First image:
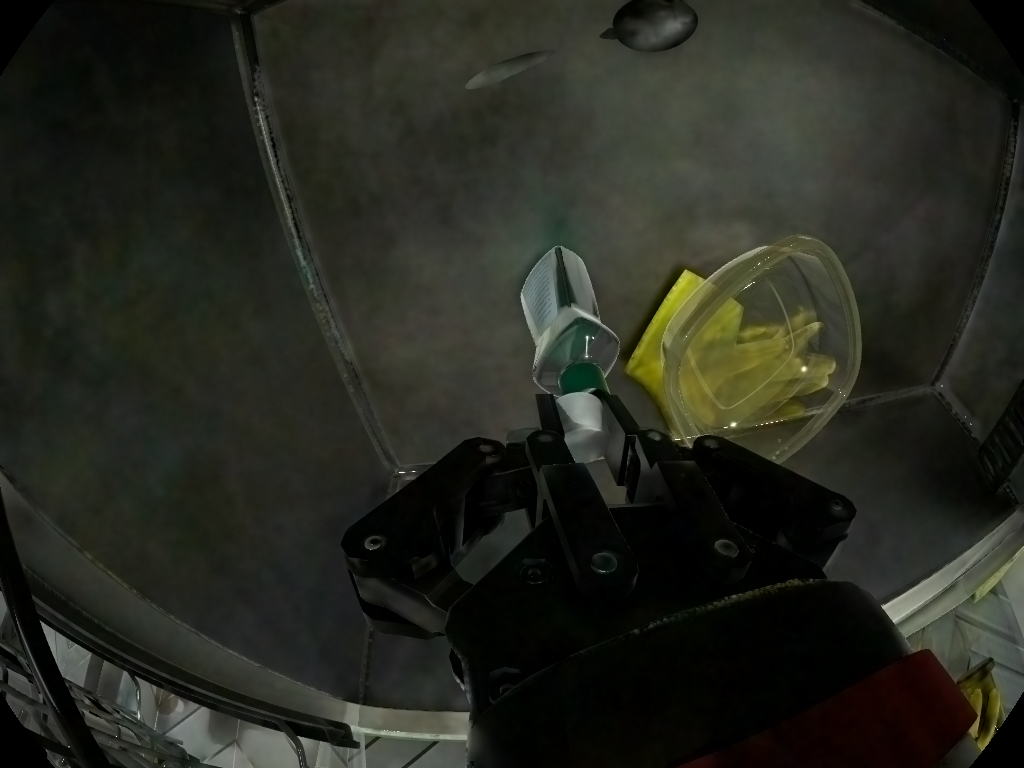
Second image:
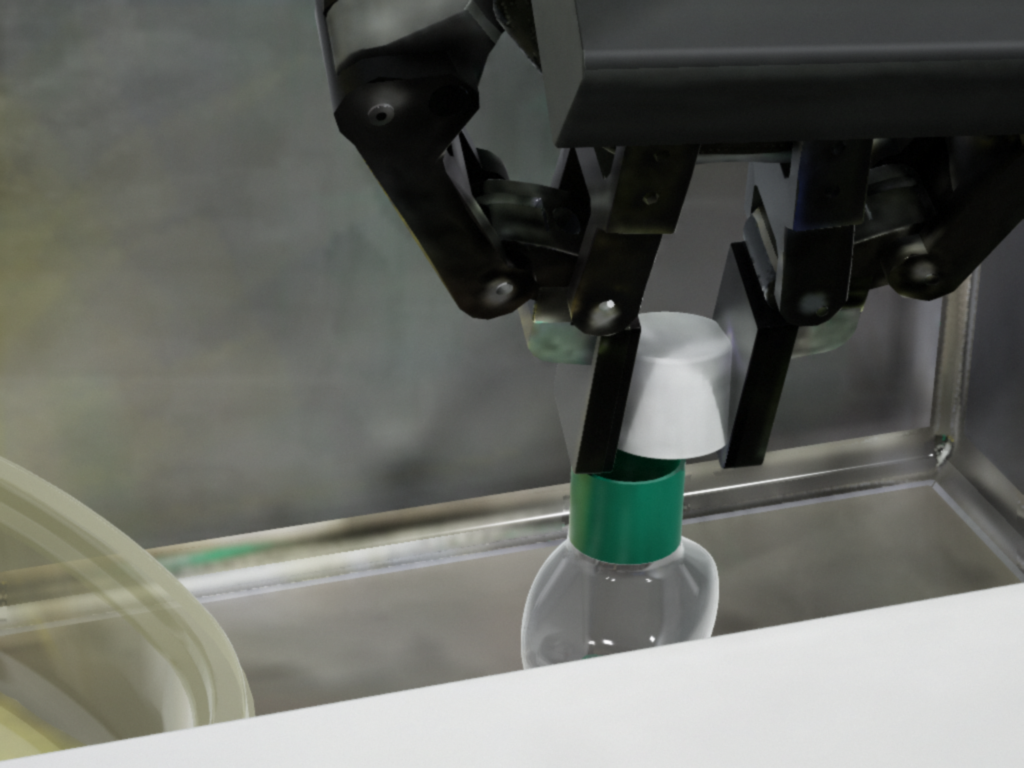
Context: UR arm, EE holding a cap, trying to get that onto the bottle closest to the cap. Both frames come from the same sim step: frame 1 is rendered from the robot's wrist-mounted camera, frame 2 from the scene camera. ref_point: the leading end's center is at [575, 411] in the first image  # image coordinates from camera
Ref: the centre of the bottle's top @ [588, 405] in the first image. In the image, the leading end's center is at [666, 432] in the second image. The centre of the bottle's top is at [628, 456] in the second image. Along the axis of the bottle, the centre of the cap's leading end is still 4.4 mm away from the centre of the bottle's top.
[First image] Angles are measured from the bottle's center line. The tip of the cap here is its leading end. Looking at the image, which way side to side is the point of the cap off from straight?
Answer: Right

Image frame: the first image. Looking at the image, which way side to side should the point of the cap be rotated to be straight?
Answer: Left

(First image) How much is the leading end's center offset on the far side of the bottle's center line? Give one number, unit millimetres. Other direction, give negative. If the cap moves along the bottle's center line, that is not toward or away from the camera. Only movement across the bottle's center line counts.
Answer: -2.4

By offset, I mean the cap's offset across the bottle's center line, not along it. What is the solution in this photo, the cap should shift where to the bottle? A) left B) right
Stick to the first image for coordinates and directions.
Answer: B

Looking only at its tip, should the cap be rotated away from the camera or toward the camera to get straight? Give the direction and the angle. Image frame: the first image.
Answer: Away from the camera, 4°
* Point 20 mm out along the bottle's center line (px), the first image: [597, 439]
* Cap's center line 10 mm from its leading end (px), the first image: [578, 430]
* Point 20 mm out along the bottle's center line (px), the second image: [633, 355]
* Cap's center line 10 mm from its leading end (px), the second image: [668, 380]
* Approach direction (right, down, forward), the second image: [-0.03, 0.88, 0.47]
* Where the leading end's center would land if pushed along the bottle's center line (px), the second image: [664, 454]
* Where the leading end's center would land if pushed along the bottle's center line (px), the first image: [573, 404]

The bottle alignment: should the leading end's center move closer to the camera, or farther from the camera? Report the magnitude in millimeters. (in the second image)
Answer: 1.3 mm closer

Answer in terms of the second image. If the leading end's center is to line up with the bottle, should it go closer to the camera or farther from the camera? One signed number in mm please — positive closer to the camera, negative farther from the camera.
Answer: +1.3
